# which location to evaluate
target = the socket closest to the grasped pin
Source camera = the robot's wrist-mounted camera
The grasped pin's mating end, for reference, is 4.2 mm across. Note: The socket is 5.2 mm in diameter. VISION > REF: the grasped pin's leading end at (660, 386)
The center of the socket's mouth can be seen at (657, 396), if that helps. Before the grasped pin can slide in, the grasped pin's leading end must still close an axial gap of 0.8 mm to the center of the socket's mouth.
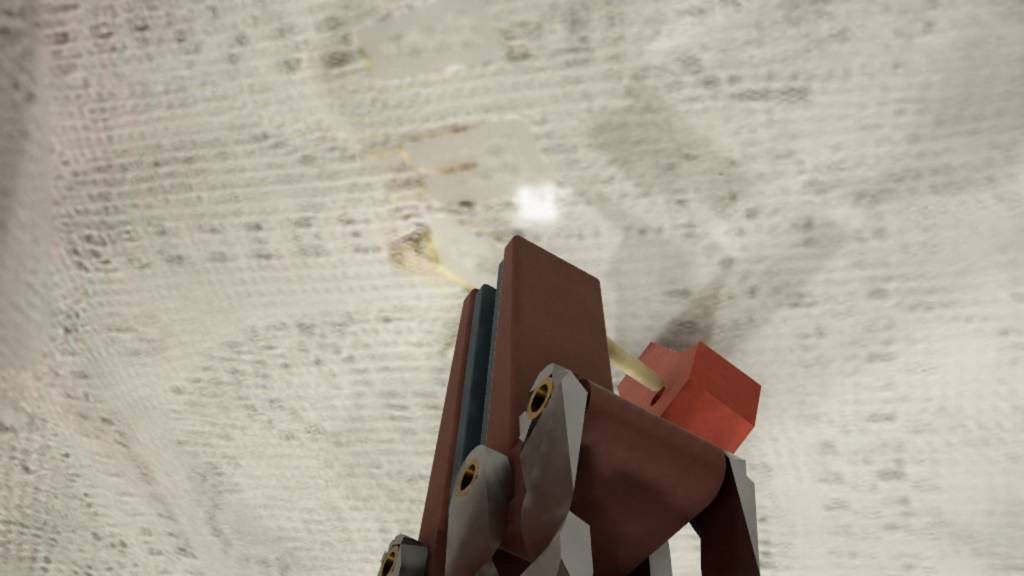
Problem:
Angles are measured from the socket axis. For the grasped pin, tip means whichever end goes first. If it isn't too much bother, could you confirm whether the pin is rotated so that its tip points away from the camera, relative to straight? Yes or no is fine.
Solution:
Yes
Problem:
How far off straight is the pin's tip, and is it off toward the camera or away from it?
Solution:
13°, away from the camera
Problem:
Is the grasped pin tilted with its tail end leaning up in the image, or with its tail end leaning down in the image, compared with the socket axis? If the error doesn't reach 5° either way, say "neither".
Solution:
neither
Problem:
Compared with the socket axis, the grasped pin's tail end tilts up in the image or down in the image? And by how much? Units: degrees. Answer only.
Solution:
down, 1°
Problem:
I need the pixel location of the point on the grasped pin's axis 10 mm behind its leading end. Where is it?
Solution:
(624, 361)
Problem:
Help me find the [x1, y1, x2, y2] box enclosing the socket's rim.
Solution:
[650, 386, 665, 406]
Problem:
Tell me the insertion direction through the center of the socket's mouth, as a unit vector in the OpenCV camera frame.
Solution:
[0.81, 0.59, 0.03]
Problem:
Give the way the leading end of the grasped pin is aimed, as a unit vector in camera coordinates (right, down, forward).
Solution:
[0.79, 0.56, 0.25]
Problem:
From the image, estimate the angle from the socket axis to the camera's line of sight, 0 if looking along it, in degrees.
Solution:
77°
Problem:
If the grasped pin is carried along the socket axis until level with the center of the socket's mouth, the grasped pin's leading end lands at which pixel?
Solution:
(663, 388)
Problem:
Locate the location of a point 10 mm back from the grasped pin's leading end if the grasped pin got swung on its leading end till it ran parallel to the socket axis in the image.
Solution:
(622, 359)
